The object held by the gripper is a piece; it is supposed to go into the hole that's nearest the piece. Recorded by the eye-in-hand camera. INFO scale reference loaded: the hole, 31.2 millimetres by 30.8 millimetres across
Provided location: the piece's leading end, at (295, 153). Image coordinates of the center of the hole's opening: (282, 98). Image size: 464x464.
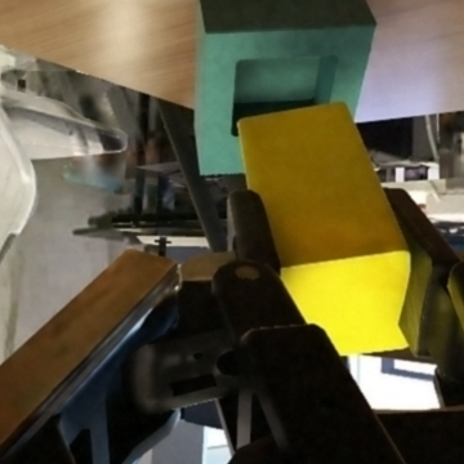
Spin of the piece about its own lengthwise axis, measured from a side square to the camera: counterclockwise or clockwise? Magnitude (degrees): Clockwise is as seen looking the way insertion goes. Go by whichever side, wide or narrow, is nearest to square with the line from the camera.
8° clockwise
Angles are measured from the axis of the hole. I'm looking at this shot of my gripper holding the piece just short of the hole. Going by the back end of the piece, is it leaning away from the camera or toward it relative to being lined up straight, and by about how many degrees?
Toward the camera, 10°
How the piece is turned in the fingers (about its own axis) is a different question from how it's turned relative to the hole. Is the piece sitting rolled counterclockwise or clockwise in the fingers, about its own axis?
Counterclockwise
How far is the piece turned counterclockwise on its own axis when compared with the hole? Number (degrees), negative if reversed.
10
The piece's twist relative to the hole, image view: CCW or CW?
CCW
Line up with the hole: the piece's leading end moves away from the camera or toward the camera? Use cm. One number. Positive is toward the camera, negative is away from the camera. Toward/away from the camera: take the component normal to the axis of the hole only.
-0.49
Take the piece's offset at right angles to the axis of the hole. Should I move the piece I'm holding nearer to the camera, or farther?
I should move it farther.
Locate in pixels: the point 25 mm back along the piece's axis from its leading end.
(311, 209)
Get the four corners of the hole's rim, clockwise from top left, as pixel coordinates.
(236, 59), (339, 55), (323, 132), (230, 136)
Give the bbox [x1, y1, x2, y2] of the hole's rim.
[230, 55, 339, 136]
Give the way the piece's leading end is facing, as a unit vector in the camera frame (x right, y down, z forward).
[0.02, -0.57, 0.82]
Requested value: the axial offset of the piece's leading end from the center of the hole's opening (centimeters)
3.02
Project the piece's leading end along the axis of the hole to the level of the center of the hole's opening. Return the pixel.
(277, 86)
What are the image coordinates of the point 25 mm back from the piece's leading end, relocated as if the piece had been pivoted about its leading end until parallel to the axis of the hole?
(314, 221)
